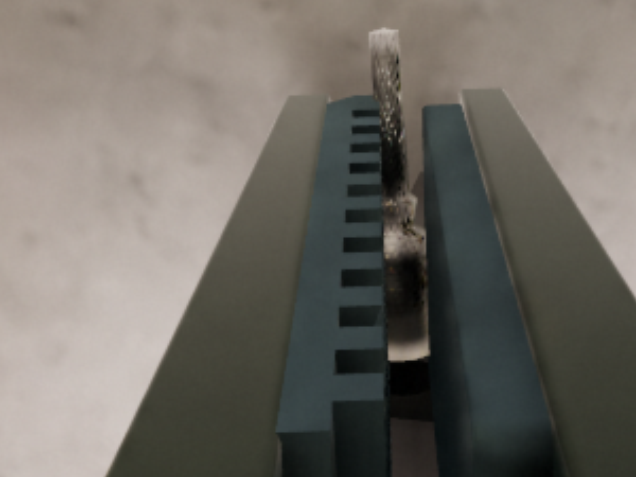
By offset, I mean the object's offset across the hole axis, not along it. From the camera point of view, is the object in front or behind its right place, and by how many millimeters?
In front, 2.9 mm
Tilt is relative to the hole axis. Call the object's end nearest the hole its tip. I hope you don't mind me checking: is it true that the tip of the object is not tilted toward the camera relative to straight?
No
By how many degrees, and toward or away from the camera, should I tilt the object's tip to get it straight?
5 degrees, away from the camera.
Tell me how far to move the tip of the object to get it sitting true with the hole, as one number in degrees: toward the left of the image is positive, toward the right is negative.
3°
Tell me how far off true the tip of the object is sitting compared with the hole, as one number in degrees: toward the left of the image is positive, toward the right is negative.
-3°
